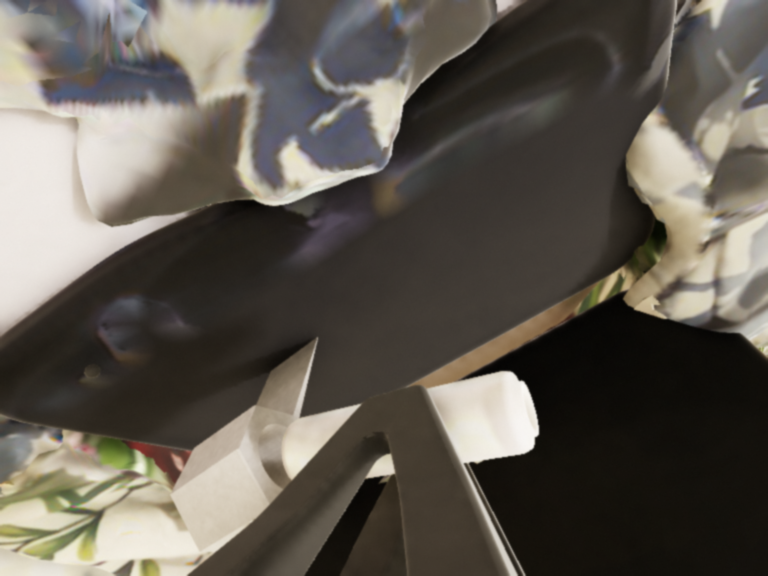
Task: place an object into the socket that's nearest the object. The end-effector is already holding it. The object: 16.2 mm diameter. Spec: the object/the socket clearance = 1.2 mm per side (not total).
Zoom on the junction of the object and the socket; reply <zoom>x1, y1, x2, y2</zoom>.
<zoom>180, 206, 550, 576</zoom>
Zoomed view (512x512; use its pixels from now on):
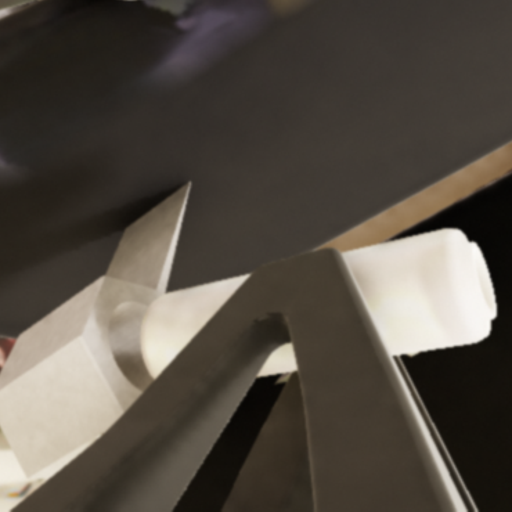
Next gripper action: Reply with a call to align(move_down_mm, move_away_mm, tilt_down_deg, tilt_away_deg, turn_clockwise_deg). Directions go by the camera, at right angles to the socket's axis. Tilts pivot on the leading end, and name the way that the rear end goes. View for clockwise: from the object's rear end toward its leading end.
align(-0.9, 5.3, -17, 4, 0)
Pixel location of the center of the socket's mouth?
[145, 346]
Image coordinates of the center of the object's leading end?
[161, 342]
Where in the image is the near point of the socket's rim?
[117, 364]
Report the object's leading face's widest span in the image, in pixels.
85
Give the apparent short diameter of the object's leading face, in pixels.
51
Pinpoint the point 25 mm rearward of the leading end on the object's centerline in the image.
[283, 318]
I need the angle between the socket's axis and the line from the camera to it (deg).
53
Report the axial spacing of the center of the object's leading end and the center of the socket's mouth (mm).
7.4
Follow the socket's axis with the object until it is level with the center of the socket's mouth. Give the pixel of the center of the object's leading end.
[132, 361]
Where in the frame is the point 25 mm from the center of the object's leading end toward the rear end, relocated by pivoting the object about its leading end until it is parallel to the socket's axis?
[268, 273]
